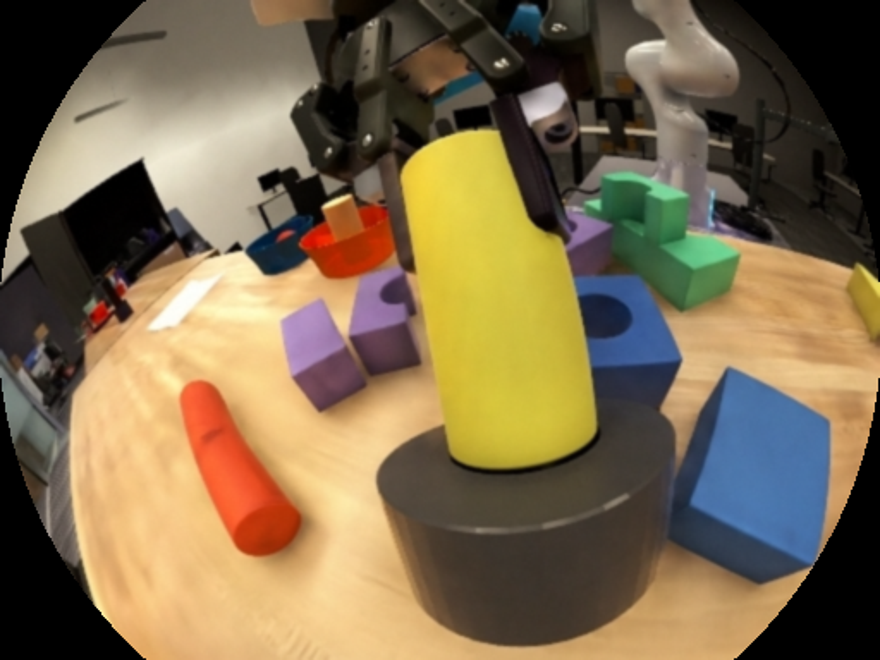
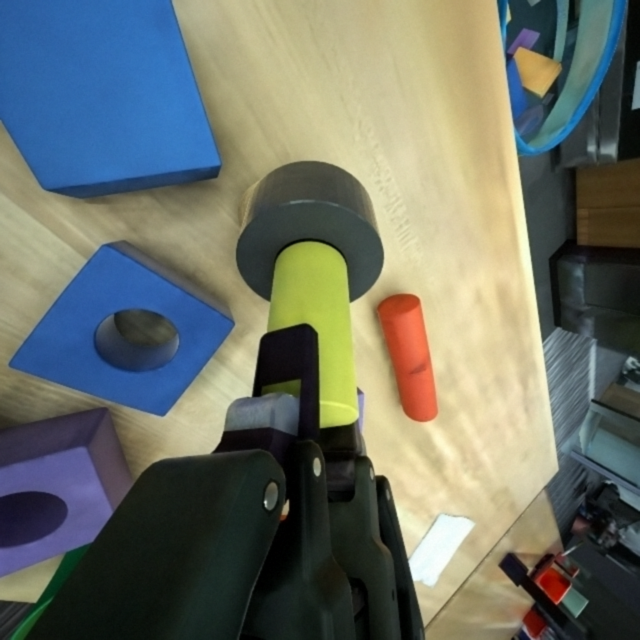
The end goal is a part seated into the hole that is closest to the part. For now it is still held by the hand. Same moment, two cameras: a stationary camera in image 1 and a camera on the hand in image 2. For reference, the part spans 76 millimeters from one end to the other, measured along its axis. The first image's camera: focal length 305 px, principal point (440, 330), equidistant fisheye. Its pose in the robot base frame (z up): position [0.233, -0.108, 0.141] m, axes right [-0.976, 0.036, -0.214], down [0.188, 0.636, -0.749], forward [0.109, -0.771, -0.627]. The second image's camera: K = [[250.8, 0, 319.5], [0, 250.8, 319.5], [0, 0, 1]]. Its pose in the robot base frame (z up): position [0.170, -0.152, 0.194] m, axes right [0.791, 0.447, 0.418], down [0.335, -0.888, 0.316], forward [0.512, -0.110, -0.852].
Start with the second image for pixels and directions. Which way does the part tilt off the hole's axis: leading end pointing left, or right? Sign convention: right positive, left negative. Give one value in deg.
0
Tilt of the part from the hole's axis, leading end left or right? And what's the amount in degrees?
0 degrees
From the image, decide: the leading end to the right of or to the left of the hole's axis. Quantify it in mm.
0.2 mm right
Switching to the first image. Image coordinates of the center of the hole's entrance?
(523, 439)
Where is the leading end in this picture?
(522, 438)
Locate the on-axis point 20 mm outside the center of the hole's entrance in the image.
(511, 365)
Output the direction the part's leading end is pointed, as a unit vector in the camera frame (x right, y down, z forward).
[0.19, 0.98, -0.06]
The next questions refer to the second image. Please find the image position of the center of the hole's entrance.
(310, 269)
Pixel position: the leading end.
(311, 270)
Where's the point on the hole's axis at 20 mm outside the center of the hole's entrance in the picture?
(310, 298)
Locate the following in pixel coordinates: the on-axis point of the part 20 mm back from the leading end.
(310, 299)
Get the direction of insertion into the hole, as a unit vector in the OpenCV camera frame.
[-0.02, -0.82, 0.57]
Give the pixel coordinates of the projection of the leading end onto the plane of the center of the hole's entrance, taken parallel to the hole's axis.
(311, 269)
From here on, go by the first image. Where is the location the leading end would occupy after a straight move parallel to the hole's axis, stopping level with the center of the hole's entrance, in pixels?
(522, 439)
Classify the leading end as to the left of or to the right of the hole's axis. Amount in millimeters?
0.2 mm left
